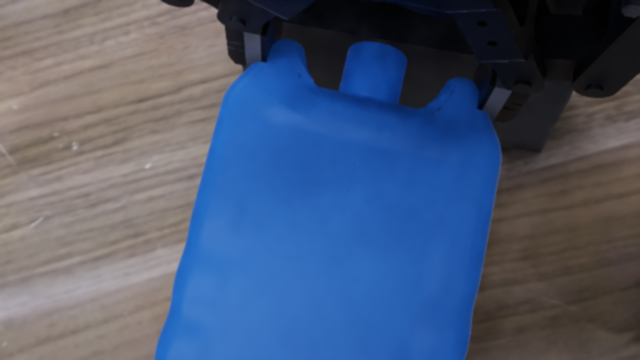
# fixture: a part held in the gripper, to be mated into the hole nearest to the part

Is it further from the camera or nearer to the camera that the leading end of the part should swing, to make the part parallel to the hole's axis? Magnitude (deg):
5° further
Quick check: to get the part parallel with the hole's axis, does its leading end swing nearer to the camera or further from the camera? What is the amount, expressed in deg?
5° further
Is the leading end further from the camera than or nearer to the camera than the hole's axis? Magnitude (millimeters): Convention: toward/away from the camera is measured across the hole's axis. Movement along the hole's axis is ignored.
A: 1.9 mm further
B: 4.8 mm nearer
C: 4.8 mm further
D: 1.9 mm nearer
B
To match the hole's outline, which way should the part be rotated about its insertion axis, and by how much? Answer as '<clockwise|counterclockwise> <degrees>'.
counterclockwise 5
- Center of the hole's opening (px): [391, 22]
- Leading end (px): [378, 53]
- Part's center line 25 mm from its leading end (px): [361, 125]
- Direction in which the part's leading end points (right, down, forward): [0.22, -0.94, 0.24]
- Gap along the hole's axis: 15.1 mm
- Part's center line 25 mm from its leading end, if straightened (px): [362, 123]
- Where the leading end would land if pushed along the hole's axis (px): [387, 13]
